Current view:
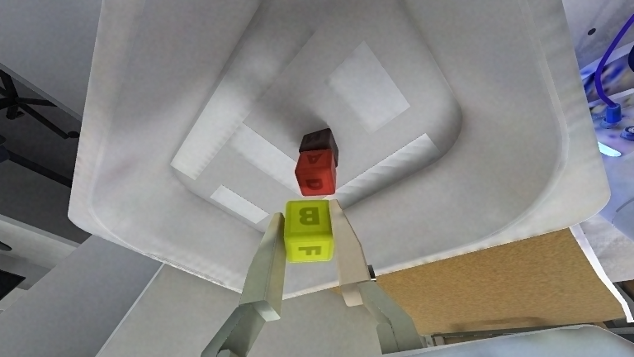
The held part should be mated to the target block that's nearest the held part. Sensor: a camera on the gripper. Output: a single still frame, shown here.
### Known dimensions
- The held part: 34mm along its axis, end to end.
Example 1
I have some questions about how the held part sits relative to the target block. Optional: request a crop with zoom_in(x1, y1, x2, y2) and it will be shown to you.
zoom_in(260, 140, 390, 270)
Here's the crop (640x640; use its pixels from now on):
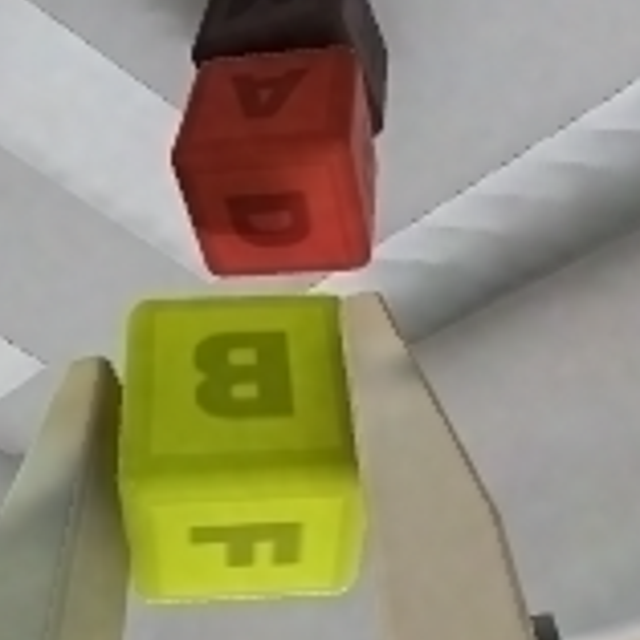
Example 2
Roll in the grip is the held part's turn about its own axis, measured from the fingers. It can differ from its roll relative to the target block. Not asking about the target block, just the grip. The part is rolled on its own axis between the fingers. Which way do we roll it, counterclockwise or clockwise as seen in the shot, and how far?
Counterclockwise, 17°
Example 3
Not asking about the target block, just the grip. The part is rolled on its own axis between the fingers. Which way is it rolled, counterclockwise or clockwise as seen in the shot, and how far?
Clockwise, 17°
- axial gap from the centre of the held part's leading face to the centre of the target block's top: 33.3 mm
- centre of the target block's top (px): [272, 220]
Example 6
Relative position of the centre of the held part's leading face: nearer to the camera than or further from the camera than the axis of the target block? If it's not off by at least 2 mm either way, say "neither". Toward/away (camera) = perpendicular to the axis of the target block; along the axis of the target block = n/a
neither
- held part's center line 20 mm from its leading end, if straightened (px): [218, 460]
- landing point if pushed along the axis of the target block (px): [263, 221]
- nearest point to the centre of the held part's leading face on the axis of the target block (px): [248, 355]
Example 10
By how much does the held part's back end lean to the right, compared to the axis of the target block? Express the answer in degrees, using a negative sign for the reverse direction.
+10
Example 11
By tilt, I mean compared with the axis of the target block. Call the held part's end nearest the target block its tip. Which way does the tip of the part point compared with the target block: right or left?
Left
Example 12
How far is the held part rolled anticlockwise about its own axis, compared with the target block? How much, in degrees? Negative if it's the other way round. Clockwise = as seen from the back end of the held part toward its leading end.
-13
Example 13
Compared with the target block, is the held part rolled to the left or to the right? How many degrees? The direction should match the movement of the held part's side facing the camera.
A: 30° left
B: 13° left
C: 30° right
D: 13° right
D
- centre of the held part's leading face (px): [238, 356]
